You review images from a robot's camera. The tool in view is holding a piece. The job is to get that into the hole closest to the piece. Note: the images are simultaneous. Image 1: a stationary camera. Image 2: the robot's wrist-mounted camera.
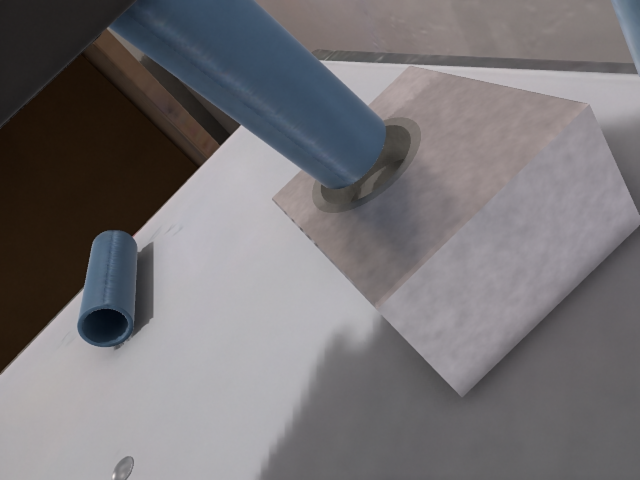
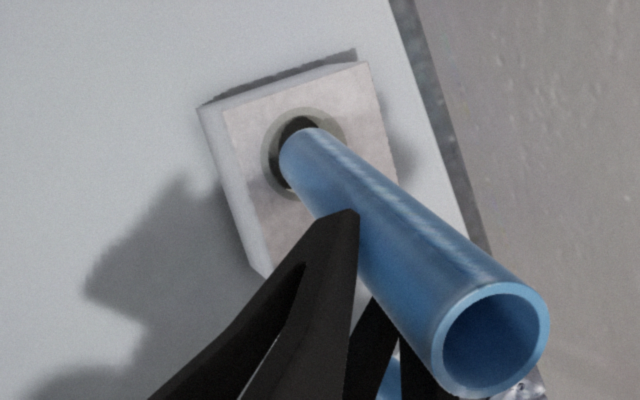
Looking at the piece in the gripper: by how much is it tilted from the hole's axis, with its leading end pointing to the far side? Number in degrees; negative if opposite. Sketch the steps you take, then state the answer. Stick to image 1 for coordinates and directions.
If it were straight, the piece would be seen about 63° from end-on
It's seen about 55° from end-on
Its tail end leans 63 - 55 = 8° to the near side, so its leading end points to the far side
Answer: 8

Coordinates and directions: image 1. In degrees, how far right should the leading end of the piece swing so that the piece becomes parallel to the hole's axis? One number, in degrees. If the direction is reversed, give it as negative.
-10

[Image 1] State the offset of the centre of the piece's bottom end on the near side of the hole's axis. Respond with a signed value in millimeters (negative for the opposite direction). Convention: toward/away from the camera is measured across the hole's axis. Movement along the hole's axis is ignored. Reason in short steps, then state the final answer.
Image 1: leading end at (351, 151), hole at (363, 163)
Image 2: leading end at (310, 159), hole at (305, 154)
Let g be the gap along the axis, d the offset away from image 1's camera, and s the offset to the right in image 1
s ≈ -0.6 mm
In image 1 it looks 4.3 mm out along the axis: 0.88 g + 0.48 d = 4.3
In image 2 it looks 1.0 mm across the axis (down is positive): -0.93 d - 0.37 s = 1.0
Solving: g = 5.3 mm, d = -0.8 mm
Answer: 0.8

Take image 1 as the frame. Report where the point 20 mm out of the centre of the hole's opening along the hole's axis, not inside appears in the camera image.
(318, 106)

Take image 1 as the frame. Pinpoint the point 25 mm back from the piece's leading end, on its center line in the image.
(280, 93)

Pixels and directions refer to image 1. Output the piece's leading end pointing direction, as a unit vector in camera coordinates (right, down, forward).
[0.67, 0.43, 0.61]

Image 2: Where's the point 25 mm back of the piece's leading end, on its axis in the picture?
(331, 180)

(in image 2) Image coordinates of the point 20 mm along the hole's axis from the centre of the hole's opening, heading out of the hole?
(330, 160)

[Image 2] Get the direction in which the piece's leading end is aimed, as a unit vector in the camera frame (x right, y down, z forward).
[-0.27, -0.32, 0.91]

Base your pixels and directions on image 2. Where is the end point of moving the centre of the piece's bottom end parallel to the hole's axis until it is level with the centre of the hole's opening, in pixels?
(304, 157)

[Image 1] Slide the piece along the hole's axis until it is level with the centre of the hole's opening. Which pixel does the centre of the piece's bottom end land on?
(363, 166)
